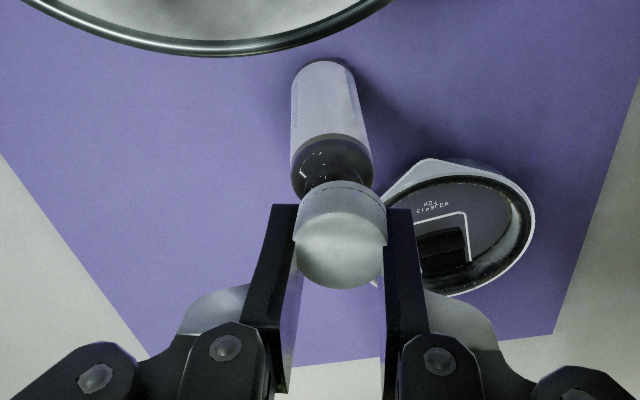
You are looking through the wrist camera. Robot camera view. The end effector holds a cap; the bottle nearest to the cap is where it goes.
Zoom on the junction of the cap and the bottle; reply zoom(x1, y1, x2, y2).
zoom(220, 100, 430, 310)
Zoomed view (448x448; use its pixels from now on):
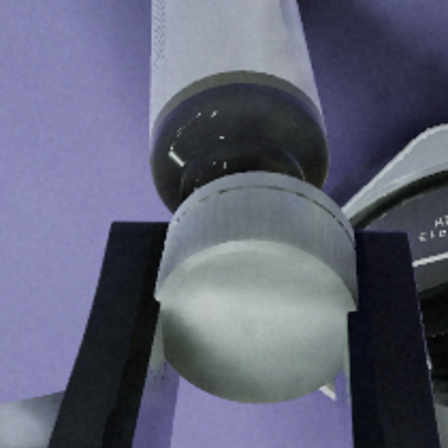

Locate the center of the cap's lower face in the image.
[260, 254]

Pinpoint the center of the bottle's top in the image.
[245, 212]

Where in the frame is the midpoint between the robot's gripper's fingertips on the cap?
[260, 293]

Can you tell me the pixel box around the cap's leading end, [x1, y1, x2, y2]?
[164, 170, 356, 330]

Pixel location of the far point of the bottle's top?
[250, 259]

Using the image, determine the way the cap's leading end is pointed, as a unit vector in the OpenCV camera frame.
[0.08, -0.51, 0.86]

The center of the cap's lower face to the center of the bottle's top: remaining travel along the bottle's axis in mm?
12.7 mm

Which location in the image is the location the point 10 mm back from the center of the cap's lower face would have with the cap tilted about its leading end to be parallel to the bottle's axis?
[267, 319]

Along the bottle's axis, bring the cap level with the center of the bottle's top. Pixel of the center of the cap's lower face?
[251, 184]

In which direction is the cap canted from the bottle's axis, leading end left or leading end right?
right

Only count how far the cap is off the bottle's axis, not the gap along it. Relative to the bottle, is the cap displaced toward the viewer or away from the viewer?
Toward the viewer

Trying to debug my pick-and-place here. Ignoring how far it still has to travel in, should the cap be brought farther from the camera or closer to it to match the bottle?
Farther

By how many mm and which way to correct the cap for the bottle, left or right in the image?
1.2 mm left

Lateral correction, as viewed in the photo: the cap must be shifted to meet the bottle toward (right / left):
Left

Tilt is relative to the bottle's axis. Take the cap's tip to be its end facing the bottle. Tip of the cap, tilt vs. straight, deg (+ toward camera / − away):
-10°

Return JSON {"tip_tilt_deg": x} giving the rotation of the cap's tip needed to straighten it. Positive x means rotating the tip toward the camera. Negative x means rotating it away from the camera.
{"tip_tilt_deg": 10}

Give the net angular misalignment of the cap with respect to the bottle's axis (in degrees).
12°
